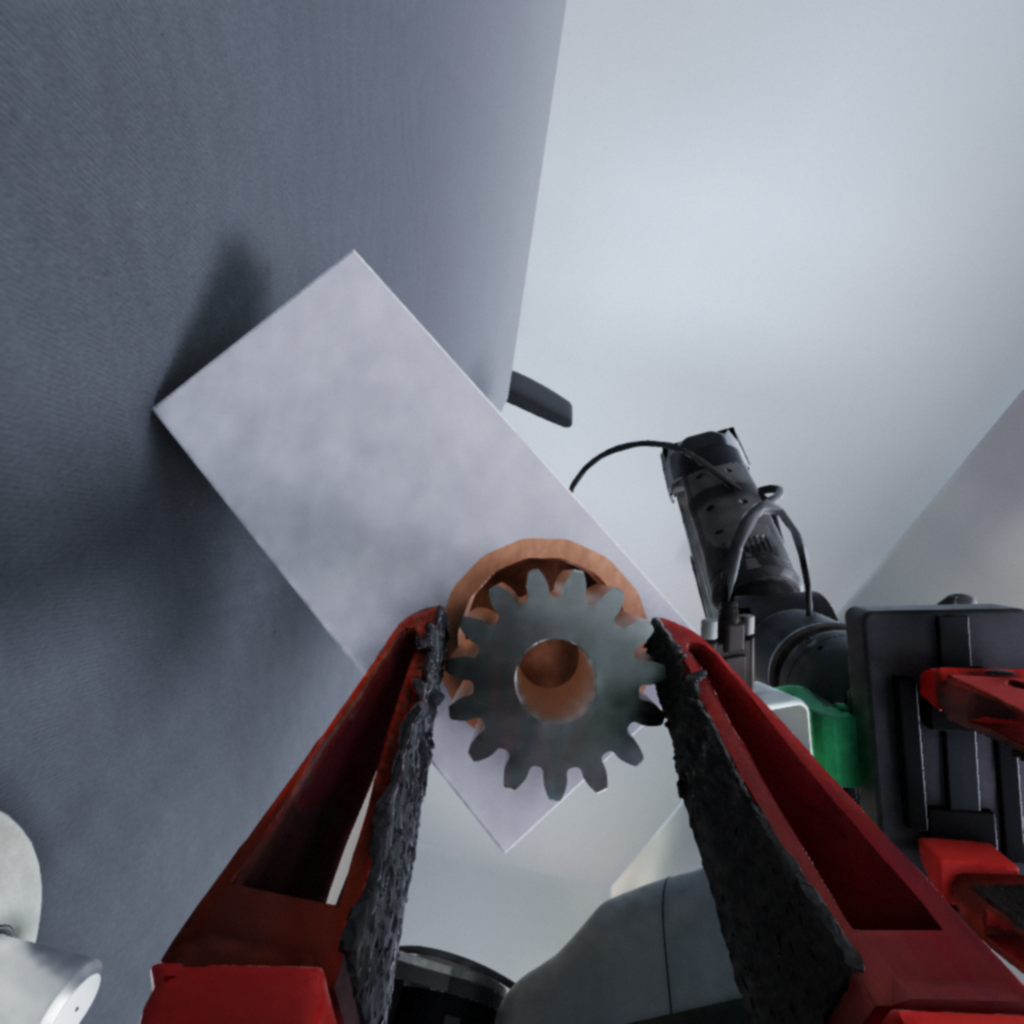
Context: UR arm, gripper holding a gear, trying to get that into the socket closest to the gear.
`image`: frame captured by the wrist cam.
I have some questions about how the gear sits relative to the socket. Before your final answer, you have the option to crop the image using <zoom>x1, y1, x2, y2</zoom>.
<zoom>410, 460, 750, 800</zoom>
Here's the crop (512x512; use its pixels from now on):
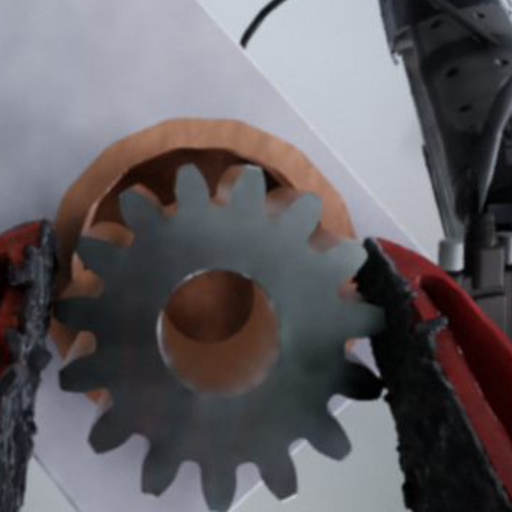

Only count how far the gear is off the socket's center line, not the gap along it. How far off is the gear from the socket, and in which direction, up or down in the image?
2.3 mm down

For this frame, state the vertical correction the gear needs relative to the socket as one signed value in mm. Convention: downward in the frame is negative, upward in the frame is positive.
+2.3 mm

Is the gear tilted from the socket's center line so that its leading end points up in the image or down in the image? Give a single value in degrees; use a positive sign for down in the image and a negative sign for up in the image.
1

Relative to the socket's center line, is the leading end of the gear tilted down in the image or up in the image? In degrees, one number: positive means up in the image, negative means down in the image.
-1

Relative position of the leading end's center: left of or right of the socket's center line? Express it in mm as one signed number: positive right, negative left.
0.7

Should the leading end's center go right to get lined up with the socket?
No
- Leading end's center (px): (207, 294)
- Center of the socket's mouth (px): (202, 278)
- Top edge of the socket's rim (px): (201, 145)
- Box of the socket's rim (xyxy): [72, 147, 333, 414]
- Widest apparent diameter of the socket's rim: 269 px
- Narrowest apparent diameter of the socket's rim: 261 px
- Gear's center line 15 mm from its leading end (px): (214, 314)
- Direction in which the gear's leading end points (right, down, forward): [0.02, 0.14, 0.99]

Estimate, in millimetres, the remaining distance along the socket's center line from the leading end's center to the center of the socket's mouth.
Hard to tell when looking along the axis: about 0 to 8 mm. A look from the side would settle it.
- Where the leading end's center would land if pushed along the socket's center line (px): (207, 292)
